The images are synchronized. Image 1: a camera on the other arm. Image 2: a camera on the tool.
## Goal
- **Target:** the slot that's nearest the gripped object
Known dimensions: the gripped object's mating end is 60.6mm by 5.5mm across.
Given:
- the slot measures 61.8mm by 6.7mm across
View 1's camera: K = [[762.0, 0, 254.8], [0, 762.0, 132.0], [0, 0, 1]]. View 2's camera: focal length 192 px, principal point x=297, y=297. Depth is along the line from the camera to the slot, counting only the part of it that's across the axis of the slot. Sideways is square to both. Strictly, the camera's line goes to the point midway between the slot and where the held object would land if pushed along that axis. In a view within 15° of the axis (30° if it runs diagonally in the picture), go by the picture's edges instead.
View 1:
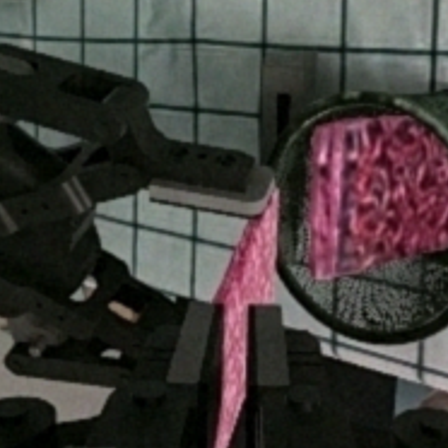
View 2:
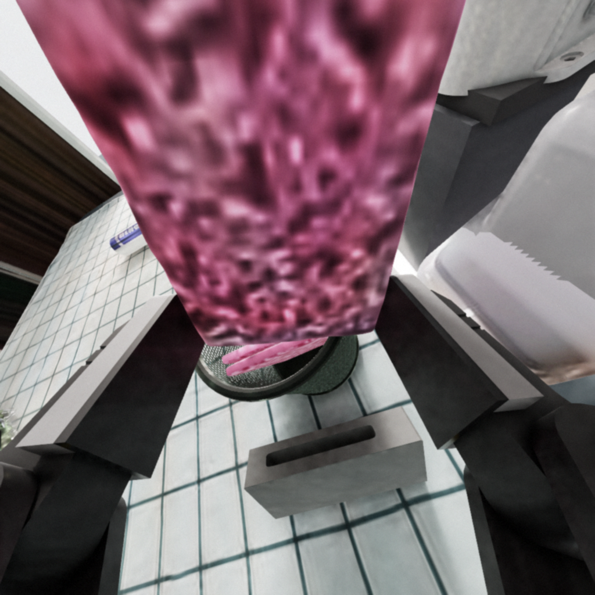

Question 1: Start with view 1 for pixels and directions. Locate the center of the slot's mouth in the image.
x=281, y=159
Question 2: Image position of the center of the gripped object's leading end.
x=270, y=249
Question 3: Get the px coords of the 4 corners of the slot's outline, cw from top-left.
x=276, y=92, x=291, y=92, x=287, y=223, x=272, y=223
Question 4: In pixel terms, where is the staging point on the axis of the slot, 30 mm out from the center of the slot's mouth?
x=280, y=180
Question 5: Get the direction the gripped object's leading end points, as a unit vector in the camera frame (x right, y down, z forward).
[0.25, -0.47, 0.84]
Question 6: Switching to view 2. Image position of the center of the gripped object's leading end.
x=291, y=337
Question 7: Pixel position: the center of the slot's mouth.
x=318, y=445
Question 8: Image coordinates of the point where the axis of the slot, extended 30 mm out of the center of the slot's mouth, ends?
x=300, y=412
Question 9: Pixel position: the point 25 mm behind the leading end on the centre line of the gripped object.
x=284, y=278
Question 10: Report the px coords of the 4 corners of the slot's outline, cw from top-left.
x=266, y=453, x=371, y=424, x=376, y=437, x=265, y=468
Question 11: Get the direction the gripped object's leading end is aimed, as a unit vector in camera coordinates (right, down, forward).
[0.07, 0.80, 0.60]
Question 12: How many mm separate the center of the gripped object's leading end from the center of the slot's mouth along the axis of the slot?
74.6 mm
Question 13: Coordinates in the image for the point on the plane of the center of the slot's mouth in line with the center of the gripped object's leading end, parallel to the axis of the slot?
x=341, y=446
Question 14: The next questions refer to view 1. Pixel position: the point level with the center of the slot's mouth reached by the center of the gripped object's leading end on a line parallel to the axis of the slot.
x=274, y=184
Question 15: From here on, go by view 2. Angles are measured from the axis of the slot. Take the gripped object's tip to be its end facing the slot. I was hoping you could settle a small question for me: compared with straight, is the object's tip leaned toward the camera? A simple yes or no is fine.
No
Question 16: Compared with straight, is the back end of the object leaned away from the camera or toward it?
Toward the camera
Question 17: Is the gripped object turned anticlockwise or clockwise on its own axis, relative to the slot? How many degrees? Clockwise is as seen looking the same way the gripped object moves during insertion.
3° clockwise
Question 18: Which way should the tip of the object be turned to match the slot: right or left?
Right
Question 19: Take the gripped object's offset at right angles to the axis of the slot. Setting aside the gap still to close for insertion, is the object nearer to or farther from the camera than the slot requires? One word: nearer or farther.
nearer
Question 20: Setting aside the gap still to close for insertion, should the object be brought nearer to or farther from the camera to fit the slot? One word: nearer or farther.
farther
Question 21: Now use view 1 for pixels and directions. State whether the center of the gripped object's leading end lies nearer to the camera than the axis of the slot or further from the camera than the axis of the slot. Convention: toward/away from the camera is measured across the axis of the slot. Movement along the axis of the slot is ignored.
Further
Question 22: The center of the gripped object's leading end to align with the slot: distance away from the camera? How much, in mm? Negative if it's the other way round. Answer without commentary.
-11.9
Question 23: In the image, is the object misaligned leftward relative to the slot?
Yes
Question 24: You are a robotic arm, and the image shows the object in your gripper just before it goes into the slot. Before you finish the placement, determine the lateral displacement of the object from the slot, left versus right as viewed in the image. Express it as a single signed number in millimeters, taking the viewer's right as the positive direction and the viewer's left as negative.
-2.6 mm
